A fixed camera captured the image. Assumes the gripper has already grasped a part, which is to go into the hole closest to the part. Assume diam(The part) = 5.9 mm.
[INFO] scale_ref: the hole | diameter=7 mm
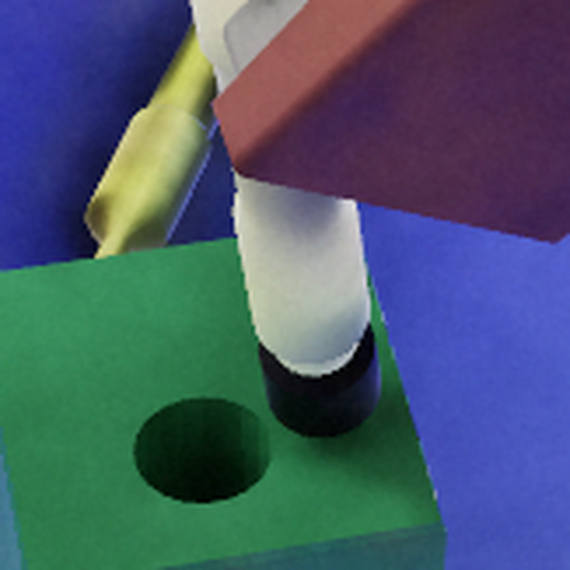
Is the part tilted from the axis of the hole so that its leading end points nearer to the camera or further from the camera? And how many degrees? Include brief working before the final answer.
If it were straight, the part would be seen about 42° from end-on
It's seen about 30° from end-on
Its upper end leans 42 - 30 = 12° nearer to the camera, so its leading end points further from the camera
Final answer: 12° further

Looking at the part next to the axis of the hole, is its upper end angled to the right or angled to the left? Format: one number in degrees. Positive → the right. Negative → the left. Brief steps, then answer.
Leading end at (324, 394)
10 mm back along its center line: (308, 293)
If it were straight, that would be at (326, 258)
The difference has a component of 18.5 px to the left
At about 20.45 px/mm, that's 18.5 / 20.45 = 0.9 mm
Its upper end leans asin(0.9 / 10) = 5° that way, so its leading end points to the right
Final answer: -5

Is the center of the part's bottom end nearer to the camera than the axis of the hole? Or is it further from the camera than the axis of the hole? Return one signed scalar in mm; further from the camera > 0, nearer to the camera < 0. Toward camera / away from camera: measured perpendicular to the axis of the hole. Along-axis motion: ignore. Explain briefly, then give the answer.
Leading end at (324, 394), hole at (203, 449)
Gap along the axis ≈ 1.1 mm
Pushed straight in, it lands at (324, 408)
Its miss has a component of 39.4 px further from the camera
Scale that way ≈ 14.92 px/mm
Offset = 39.4 / 14.92 = 2.6 mm
Final answer: 2.6

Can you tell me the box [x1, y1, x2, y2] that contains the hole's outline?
[133, 397, 272, 503]

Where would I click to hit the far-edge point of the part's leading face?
(322, 344)

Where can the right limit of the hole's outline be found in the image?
(273, 448)

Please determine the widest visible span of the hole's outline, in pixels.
140

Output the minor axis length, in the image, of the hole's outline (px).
106

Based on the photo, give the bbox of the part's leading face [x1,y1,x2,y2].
[267, 344, 381, 444]

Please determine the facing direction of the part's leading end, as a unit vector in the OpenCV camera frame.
[0.02, 0.59, 0.81]
